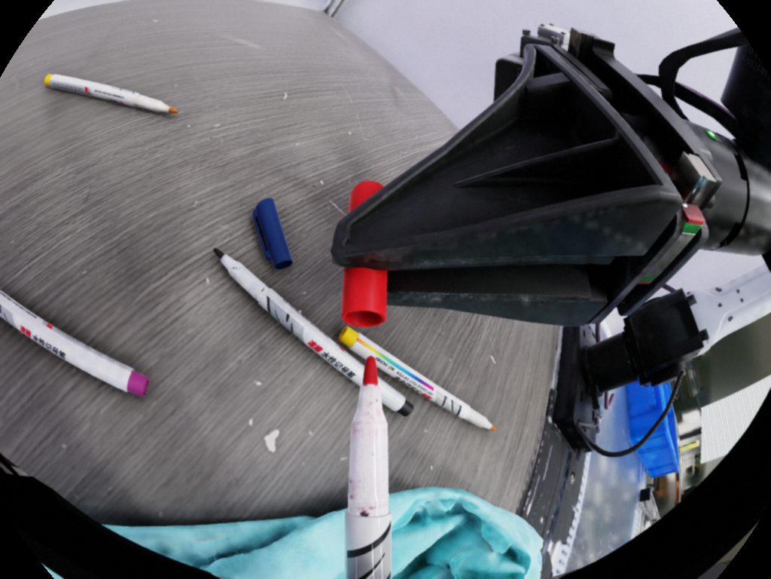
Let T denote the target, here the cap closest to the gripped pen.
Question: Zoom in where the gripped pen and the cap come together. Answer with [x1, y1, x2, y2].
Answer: [260, 270, 480, 490]
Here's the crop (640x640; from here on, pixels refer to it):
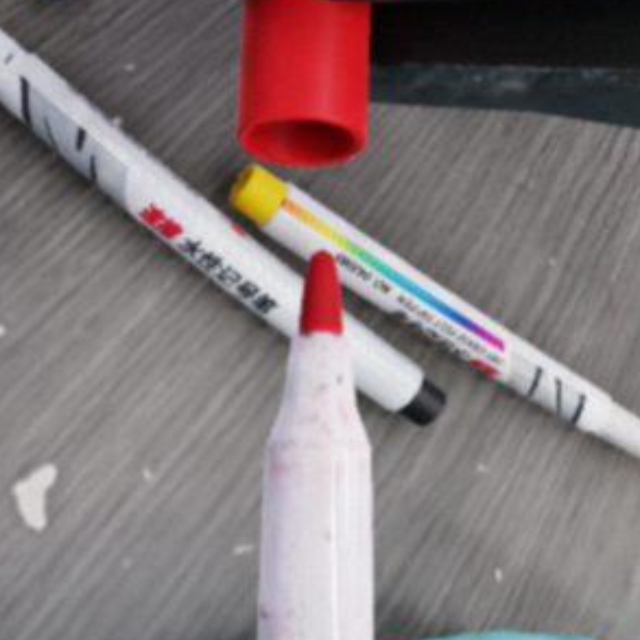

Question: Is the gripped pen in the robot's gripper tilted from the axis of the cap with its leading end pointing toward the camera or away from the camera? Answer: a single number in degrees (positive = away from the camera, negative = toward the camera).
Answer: 0

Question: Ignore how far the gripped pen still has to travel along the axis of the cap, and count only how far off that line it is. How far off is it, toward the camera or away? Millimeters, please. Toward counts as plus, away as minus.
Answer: -2 mm

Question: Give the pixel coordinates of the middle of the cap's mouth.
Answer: (300, 144)

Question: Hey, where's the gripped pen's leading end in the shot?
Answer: (322, 251)

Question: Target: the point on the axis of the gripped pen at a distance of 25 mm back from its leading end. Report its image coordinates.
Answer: (316, 565)

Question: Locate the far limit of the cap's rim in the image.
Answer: (300, 164)

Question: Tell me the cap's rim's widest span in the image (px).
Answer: 111 px

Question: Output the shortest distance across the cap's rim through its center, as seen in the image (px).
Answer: 43 px

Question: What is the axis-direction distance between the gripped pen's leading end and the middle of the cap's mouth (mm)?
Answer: 8 mm

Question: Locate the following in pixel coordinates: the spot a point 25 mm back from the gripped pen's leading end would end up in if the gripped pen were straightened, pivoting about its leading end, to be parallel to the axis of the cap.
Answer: (316, 565)

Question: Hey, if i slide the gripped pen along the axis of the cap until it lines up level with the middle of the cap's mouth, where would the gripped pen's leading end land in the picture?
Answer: (325, 155)

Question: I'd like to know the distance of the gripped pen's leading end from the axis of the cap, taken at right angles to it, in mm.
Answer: 3 mm
